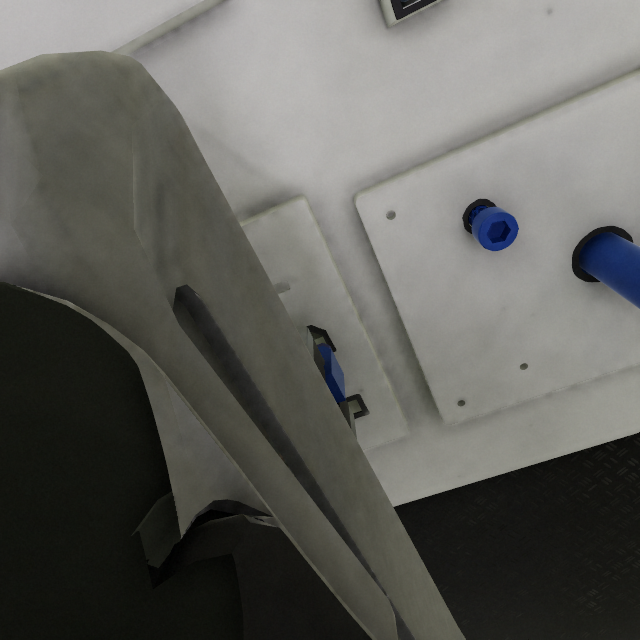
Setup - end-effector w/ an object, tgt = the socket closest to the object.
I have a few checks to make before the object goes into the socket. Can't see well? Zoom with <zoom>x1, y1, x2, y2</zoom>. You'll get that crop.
<zoom>250, 280, 370, 400</zoom>
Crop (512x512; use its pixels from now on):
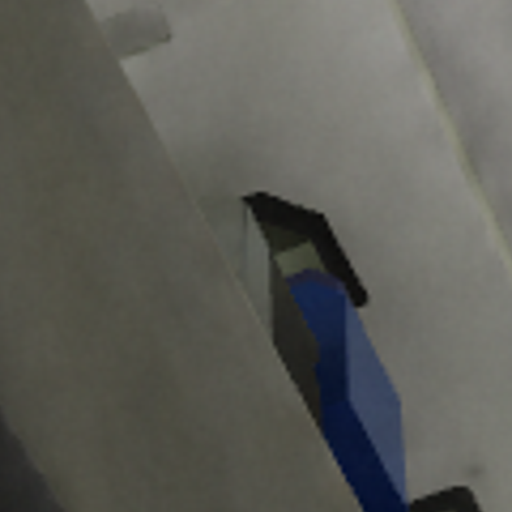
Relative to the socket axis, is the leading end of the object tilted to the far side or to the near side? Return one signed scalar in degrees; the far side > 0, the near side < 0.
0
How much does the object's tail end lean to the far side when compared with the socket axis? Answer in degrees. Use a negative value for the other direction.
0
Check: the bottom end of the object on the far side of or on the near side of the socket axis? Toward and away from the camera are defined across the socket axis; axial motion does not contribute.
near side
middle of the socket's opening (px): (226, 283)
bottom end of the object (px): (263, 326)
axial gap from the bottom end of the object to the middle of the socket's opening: 10.6 mm
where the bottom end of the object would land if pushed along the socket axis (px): (265, 267)
